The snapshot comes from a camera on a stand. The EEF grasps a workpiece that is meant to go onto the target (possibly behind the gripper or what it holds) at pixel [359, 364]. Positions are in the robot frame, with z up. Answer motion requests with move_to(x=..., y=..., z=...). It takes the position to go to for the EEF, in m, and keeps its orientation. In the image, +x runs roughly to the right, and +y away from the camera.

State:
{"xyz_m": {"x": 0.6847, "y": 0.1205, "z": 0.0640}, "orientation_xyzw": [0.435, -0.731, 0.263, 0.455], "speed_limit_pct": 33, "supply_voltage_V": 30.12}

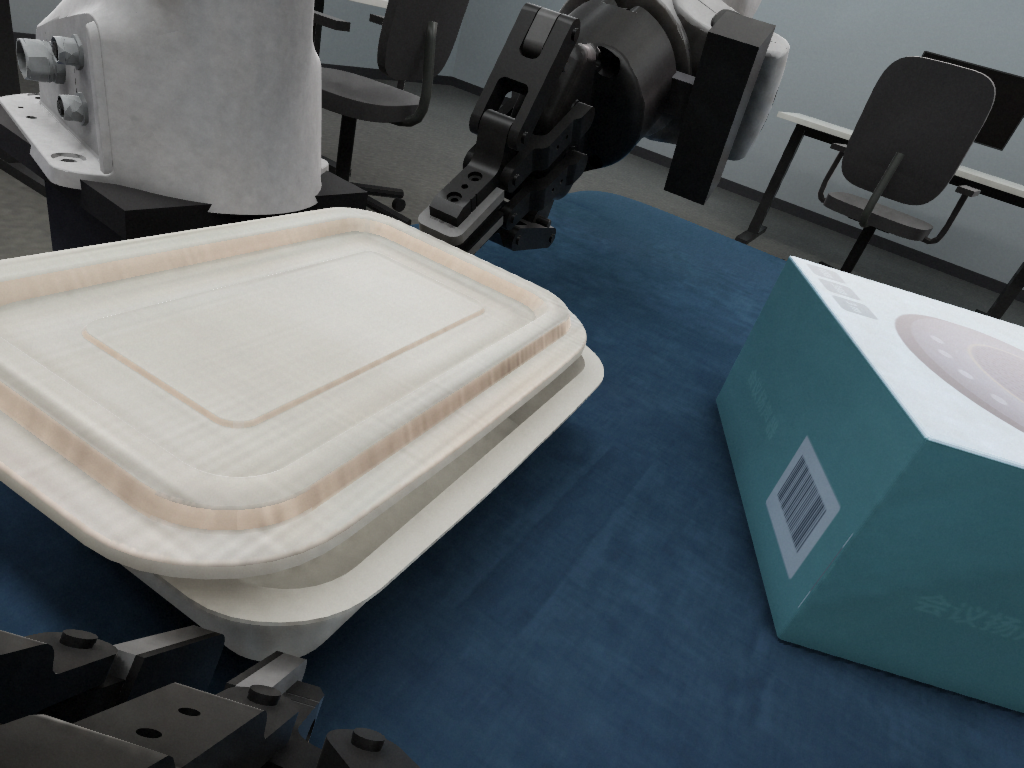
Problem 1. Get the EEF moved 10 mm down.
move_to(x=0.6847, y=0.1205, z=0.0540)
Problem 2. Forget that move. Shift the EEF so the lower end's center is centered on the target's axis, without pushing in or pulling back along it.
move_to(x=0.6974, y=0.1238, z=0.0640)
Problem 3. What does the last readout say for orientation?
[0.435, -0.731, 0.263, 0.455]
